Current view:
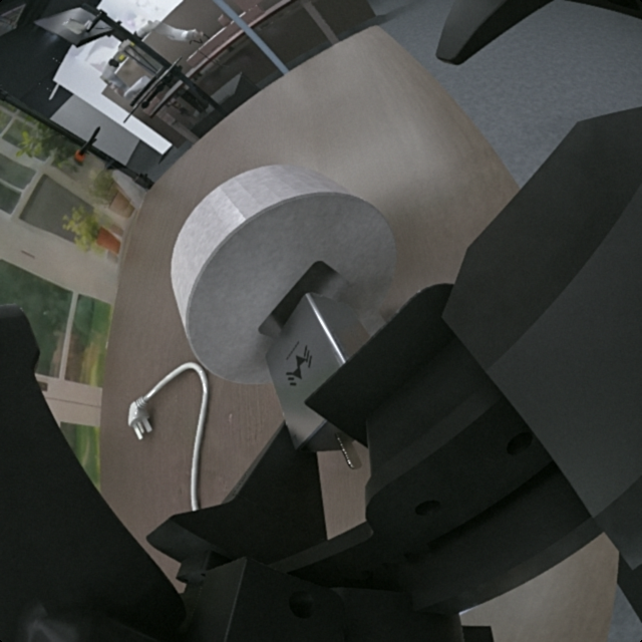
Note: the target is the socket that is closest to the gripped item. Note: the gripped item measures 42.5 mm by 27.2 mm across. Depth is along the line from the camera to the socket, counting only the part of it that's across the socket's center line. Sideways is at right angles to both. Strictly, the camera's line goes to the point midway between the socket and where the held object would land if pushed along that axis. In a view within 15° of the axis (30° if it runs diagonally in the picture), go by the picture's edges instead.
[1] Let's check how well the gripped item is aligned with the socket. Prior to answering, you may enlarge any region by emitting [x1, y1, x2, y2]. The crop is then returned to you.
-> [140, 160, 480, 500]
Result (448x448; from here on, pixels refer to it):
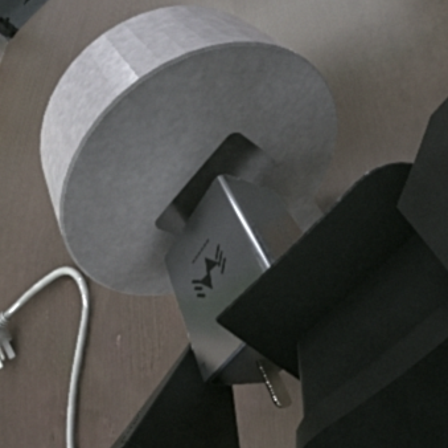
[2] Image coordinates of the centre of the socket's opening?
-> [216, 192]
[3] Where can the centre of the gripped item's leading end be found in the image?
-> [219, 227]
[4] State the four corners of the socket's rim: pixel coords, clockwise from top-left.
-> [234, 128], [278, 161], [202, 244], [150, 226]
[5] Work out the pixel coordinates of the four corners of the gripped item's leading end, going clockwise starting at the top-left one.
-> [219, 169], [280, 192], [219, 272], [160, 261]
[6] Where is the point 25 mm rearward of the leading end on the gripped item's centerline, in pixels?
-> [243, 278]
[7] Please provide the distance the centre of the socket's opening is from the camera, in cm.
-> 14.8 cm
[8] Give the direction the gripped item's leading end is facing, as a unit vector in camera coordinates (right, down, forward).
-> [-0.34, -0.63, 0.70]
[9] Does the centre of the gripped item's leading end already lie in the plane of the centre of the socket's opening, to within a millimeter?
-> no
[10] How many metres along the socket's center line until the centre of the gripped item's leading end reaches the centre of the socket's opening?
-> 0.0083 m
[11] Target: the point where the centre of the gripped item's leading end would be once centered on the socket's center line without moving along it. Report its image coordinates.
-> [228, 207]
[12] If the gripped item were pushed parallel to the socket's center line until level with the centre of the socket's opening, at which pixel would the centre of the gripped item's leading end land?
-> [208, 212]
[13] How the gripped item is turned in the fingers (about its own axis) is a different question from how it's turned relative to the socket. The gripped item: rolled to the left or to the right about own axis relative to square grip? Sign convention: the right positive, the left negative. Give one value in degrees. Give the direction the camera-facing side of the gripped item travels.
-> -10
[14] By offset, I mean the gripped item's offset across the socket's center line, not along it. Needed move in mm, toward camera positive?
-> 6.6 mm
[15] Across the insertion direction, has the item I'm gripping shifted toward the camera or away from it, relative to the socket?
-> It has shifted away from the camera.
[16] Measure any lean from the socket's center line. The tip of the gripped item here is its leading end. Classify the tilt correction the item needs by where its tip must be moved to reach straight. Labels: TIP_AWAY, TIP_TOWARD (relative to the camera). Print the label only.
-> TIP_TOWARD
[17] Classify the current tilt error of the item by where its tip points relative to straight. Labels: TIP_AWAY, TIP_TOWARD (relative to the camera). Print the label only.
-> TIP_AWAY
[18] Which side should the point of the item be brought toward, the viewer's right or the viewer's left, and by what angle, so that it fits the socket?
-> The viewer's left, 7°
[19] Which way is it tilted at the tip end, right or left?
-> right
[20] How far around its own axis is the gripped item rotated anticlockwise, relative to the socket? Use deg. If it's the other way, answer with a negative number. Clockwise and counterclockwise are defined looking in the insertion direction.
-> 13
